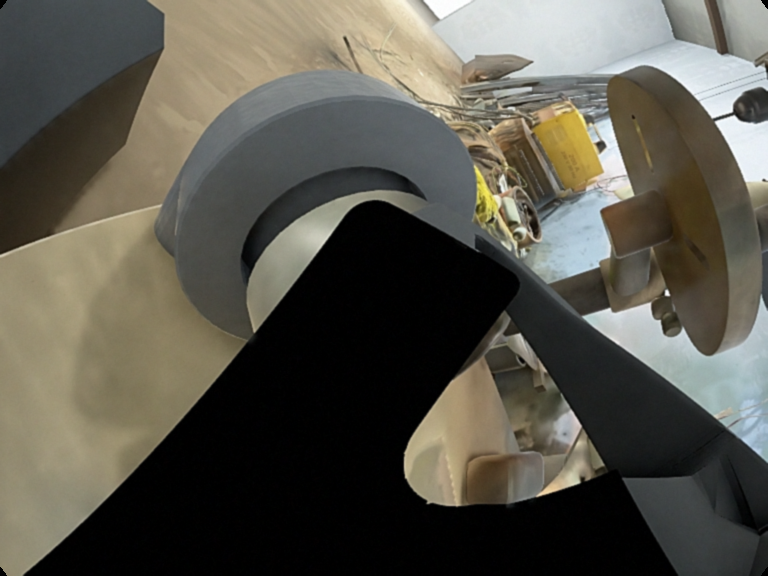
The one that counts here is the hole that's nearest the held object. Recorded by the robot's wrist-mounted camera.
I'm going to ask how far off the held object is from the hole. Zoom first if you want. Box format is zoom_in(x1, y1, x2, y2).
zoom_in(110, 70, 530, 490)
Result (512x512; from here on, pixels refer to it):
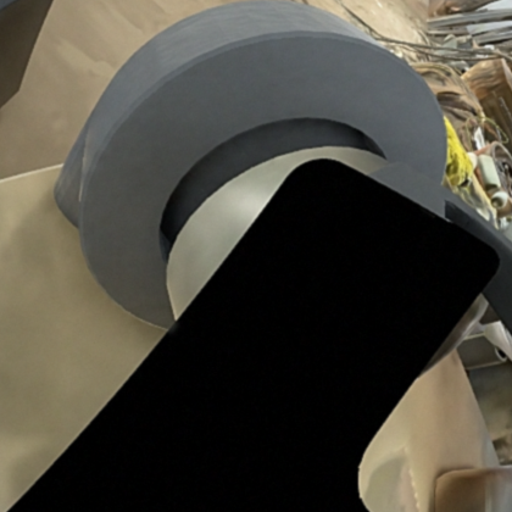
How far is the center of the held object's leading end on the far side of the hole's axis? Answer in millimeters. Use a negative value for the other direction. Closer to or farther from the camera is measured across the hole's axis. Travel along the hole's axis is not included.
-3
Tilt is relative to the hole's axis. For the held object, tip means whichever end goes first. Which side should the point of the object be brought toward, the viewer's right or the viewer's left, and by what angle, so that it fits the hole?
The viewer's right, 1.7°
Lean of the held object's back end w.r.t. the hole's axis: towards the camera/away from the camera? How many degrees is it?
0.6° away
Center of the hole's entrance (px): (282, 226)
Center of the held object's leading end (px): (297, 257)
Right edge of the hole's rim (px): (391, 176)
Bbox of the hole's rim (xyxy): [159, 117, 391, 302]
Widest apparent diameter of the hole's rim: 245 px
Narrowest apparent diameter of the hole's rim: 168 px
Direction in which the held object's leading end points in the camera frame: [-0.43, -0.73, 0.53]
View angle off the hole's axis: 48.7°
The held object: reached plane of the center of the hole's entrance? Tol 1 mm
No
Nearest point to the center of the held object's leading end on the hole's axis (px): (300, 263)
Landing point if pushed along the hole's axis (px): (279, 220)
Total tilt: 1.8°
